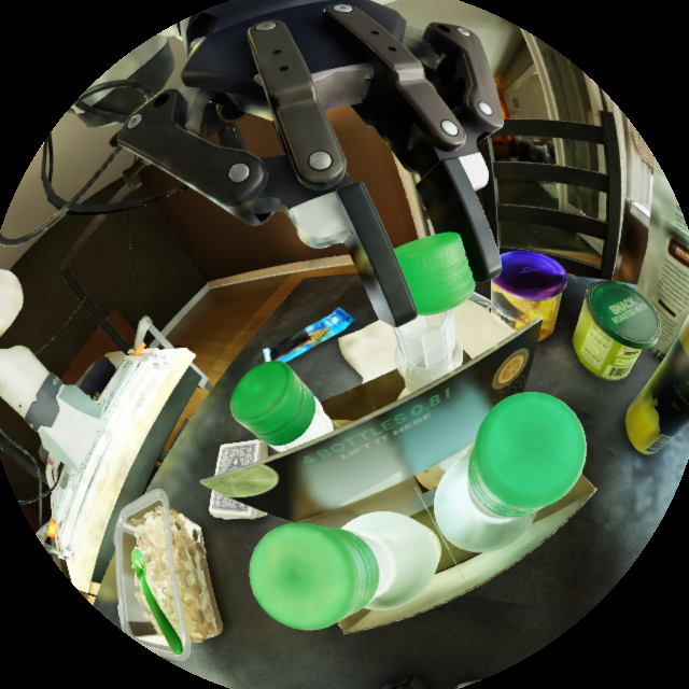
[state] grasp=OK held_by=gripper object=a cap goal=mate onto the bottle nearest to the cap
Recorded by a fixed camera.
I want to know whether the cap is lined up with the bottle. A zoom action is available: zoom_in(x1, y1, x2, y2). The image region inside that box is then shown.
zoom_in(370, 190, 550, 370)
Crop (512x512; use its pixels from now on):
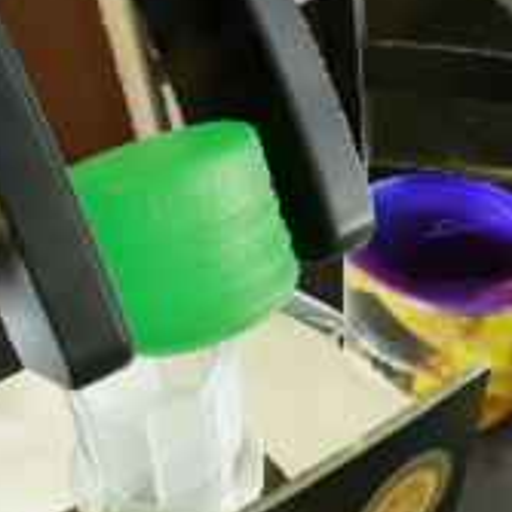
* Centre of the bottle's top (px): (144, 358)
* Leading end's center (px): (190, 308)
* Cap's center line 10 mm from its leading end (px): (162, 223)
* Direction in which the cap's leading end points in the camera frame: [0.41, 0.82, 0.39]
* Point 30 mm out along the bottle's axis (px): (79, 103)
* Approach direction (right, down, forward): [0.36, 0.68, 0.64]
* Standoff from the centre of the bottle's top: 3.6 mm
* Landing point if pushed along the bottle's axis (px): (194, 333)
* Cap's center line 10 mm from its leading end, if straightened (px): (176, 230)

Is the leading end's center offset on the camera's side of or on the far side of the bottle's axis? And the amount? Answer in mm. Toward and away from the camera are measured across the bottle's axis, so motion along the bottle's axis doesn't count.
2.8 mm to the far side

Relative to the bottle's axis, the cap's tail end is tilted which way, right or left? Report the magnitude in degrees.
6.8° left

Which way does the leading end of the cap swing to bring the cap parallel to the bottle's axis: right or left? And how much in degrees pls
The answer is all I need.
6.8° left

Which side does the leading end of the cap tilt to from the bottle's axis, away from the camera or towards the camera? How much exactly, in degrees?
15.7° towards
